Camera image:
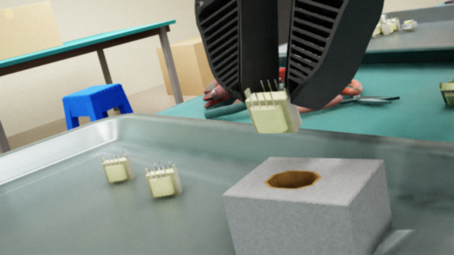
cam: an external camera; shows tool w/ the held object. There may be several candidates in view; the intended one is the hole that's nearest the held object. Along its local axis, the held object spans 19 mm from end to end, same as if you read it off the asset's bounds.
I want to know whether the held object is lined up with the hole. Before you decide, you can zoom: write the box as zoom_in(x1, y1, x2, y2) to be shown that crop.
zoom_in(230, 50, 410, 230)
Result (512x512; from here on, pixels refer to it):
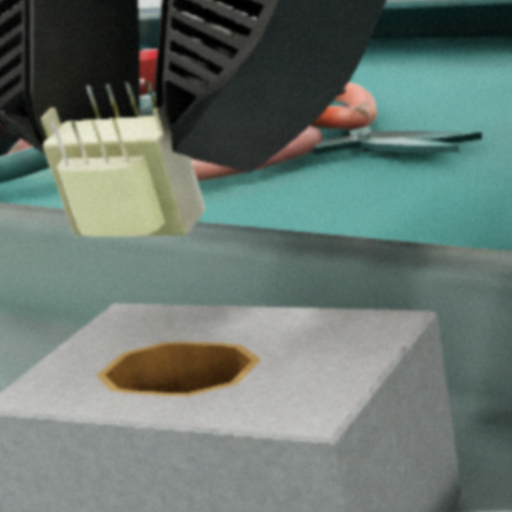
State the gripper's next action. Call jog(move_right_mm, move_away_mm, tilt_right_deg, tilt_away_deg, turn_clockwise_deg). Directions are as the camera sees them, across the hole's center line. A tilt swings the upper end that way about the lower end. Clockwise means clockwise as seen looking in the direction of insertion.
jog(1.3, 1.0, 6, 11, 0)
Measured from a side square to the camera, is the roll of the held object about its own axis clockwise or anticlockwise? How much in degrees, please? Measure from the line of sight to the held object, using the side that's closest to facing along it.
Clockwise, 34.3°
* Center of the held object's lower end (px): (139, 224)
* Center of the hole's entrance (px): (177, 367)
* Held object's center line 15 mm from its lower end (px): (107, 126)
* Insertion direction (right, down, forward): [0.21, 0.94, 0.26]
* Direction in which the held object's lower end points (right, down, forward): [0.32, 0.85, 0.42]
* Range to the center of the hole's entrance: 19.3 cm
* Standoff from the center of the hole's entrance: 0.0218 m
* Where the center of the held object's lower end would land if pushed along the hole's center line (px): (168, 372)
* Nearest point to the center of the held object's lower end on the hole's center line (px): (148, 220)
